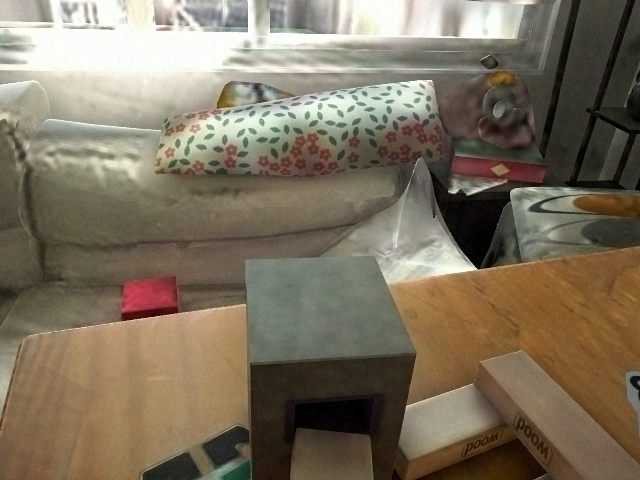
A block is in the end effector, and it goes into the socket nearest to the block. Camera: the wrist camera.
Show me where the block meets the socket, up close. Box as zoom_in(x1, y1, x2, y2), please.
zoom_in(240, 320, 400, 480)
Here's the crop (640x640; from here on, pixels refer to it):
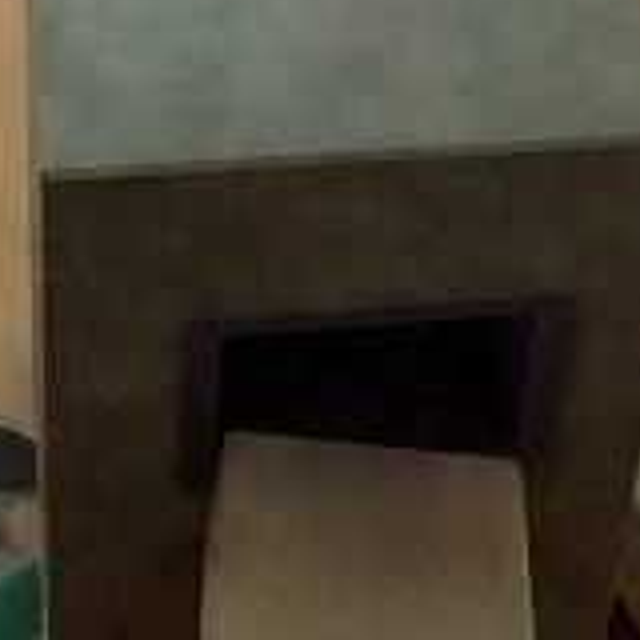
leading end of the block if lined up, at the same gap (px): [381, 426]
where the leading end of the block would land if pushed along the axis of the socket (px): [354, 462]
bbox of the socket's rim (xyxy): [215, 312, 536, 468]
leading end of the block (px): [361, 497]
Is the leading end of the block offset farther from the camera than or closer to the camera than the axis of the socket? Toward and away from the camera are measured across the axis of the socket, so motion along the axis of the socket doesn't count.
farther
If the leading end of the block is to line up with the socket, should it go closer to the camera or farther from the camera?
closer
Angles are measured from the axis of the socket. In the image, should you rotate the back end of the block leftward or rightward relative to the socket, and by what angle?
Rightward, 9°
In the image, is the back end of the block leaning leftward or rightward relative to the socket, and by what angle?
Leftward, 9°
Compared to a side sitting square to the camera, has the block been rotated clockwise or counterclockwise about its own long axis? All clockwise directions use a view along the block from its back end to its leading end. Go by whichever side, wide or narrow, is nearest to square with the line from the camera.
clockwise
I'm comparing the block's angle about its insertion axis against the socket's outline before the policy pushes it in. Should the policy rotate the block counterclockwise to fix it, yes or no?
Yes.
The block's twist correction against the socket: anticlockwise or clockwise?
The twist correction is anticlockwise.
